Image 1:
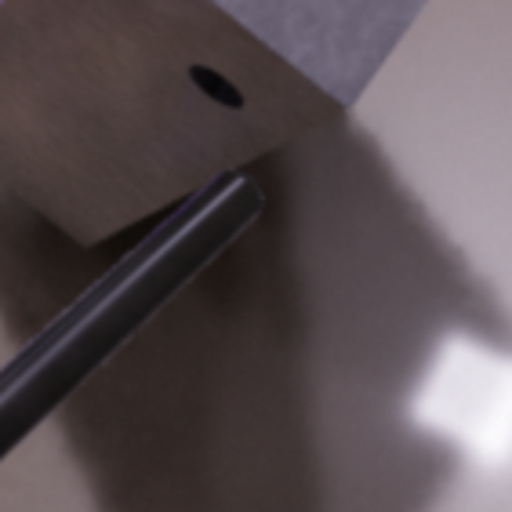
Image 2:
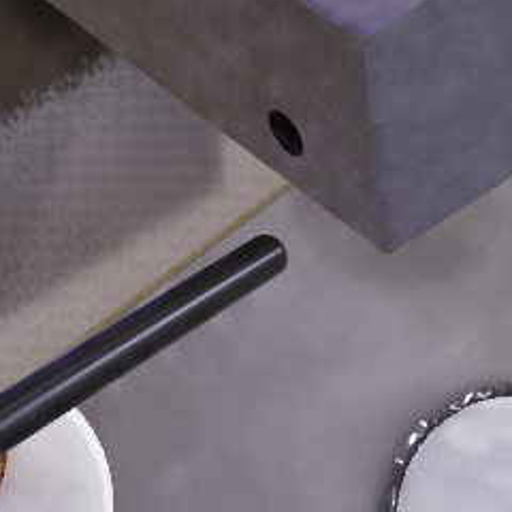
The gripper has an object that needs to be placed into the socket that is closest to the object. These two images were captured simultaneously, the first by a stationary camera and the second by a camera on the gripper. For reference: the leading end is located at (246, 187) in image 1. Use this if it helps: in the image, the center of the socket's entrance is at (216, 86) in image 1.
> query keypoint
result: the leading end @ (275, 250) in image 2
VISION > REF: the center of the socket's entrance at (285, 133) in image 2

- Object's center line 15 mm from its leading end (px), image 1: (122, 301)
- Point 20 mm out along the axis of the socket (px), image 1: (81, 267)
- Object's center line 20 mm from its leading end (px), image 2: (130, 342)
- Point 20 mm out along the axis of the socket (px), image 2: (126, 231)
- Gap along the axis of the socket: 8.1 mm
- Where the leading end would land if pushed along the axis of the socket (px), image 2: (340, 209)
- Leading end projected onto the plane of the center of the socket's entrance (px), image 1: (301, 111)

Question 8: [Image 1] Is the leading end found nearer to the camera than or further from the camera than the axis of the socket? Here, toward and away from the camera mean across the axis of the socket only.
Nearer

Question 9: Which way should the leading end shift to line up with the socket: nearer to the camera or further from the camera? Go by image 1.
Further

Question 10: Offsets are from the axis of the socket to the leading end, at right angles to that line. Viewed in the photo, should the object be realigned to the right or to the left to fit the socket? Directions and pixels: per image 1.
Left

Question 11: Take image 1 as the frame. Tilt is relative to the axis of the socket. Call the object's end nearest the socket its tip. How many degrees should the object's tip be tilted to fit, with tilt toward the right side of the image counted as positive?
-10.1°

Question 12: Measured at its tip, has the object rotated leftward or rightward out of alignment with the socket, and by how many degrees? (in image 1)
Rightward, 10.1°

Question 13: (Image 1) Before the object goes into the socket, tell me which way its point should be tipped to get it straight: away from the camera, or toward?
Toward
